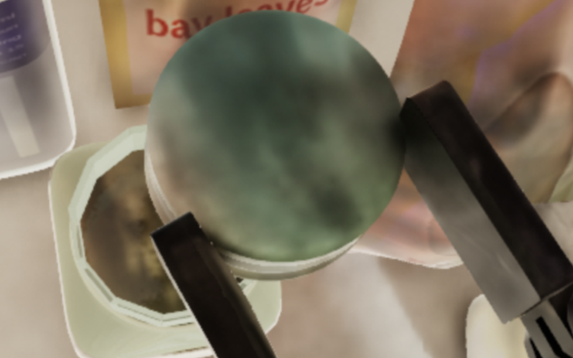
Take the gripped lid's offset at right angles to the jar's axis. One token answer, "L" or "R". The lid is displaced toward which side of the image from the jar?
R

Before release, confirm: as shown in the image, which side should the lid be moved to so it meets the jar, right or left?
Left

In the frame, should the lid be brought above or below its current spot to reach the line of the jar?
Below
